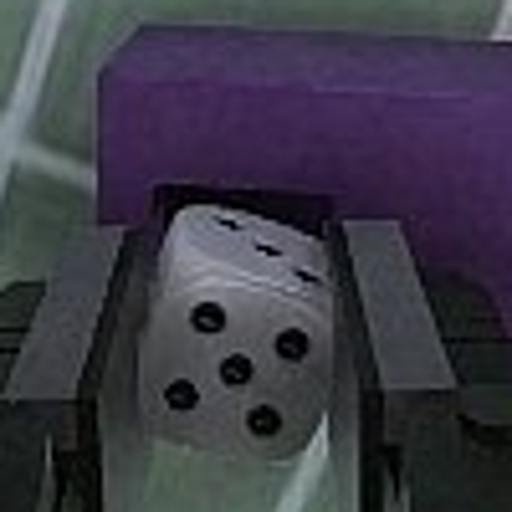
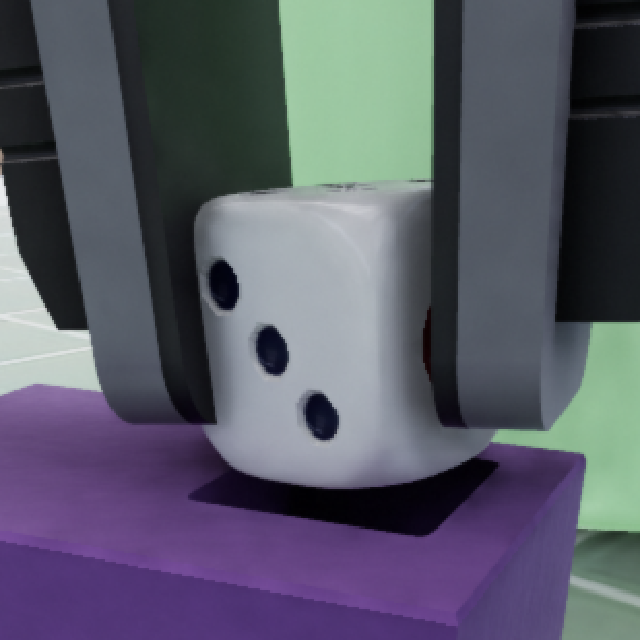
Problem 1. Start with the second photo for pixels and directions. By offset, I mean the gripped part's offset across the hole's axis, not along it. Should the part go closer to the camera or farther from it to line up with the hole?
Closer

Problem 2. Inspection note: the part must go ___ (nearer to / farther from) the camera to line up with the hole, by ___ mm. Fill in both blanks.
Nearer to, 1.4 mm

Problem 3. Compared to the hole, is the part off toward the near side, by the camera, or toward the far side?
Toward the far side, 1.4 mm.

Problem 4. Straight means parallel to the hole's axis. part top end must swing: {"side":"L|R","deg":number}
{"side":"R","deg":5}

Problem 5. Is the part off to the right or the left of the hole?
It's off to the right.

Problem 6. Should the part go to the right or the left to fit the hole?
It should go to the left.

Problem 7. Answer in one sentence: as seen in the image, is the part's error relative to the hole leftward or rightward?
Its error is rightward.

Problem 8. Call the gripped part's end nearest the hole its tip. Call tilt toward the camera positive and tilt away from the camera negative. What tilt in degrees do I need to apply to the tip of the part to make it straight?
-2°
